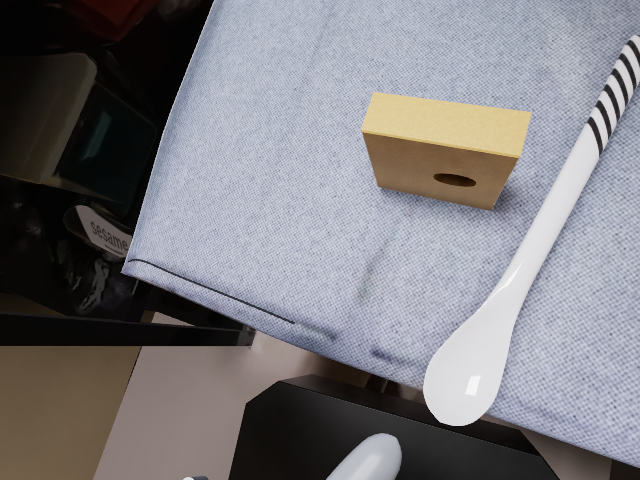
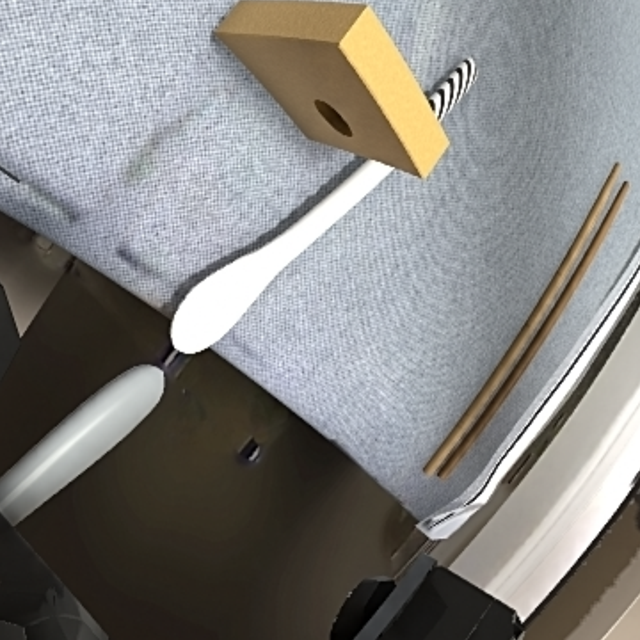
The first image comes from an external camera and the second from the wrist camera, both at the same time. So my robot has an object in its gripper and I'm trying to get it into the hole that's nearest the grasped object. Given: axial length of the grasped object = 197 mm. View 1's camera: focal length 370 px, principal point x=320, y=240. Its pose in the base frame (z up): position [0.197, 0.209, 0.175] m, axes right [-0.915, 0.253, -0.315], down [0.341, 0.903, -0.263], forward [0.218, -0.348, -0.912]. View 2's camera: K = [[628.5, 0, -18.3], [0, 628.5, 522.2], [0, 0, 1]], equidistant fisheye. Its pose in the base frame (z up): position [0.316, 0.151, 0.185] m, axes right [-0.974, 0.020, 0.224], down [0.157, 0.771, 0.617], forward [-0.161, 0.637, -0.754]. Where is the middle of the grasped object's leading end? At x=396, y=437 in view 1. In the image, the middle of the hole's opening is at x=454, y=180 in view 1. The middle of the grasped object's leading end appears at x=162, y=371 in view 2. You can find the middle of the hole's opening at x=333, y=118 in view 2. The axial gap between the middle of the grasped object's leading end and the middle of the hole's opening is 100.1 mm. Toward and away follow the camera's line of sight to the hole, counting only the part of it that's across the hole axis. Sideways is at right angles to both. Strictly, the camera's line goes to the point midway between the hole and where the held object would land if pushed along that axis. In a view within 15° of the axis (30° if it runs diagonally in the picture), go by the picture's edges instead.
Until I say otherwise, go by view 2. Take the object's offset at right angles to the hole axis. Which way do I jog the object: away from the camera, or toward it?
toward

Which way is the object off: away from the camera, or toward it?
away

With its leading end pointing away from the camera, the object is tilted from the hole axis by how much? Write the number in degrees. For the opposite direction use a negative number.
23

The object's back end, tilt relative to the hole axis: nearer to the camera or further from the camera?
nearer

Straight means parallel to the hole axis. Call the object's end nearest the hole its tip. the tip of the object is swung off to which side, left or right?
right
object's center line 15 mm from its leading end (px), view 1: x=367, y=472
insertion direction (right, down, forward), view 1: [0.31, -0.94, 0.16]
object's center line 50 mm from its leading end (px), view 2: x=40, y=474
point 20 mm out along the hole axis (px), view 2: x=300, y=163
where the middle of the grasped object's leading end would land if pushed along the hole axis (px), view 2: x=344, y=129
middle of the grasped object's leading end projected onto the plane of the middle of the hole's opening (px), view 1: x=466, y=180
